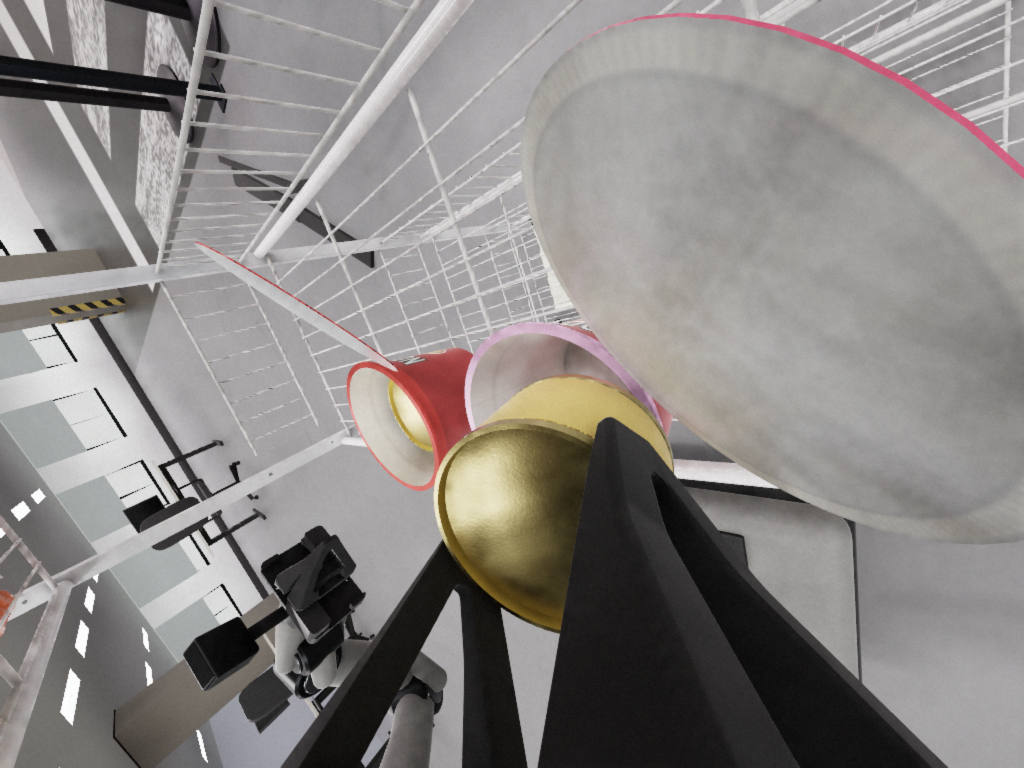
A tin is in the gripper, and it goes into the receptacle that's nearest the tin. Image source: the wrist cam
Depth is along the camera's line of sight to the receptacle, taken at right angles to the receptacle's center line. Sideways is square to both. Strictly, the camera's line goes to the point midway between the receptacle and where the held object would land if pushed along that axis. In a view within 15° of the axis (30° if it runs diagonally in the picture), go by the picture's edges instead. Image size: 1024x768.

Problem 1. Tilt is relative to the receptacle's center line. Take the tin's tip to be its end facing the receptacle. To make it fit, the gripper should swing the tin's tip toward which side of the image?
Right
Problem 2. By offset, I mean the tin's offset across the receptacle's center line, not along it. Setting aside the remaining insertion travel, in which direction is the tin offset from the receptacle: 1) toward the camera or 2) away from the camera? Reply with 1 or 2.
1
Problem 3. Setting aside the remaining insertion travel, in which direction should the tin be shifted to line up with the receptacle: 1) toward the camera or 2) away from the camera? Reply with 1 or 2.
2
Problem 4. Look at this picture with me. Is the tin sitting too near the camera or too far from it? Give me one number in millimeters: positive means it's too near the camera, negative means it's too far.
+15.4 mm
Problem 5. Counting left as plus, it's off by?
-13.9 mm
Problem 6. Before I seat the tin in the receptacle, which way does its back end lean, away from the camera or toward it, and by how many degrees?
Toward the camera, by 14 degrees.
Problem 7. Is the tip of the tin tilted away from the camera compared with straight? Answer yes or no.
yes
